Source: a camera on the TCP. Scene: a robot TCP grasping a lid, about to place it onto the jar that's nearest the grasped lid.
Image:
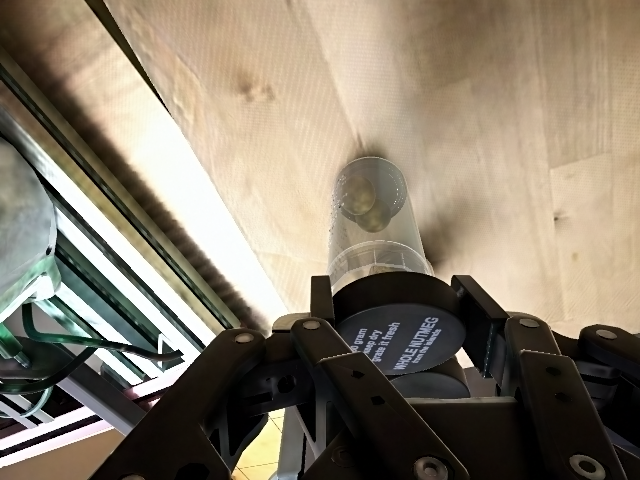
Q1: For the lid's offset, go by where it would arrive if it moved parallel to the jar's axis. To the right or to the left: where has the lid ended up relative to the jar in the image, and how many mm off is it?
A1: To the right, 4.1 mm

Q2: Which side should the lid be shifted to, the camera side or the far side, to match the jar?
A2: The far side, 6.7 mm.

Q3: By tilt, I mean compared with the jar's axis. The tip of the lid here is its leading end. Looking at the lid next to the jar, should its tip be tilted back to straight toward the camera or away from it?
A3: Its tip should be tilted back away from the camera.

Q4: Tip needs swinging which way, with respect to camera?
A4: Away from the camera.

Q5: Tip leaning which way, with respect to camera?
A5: Toward the camera.
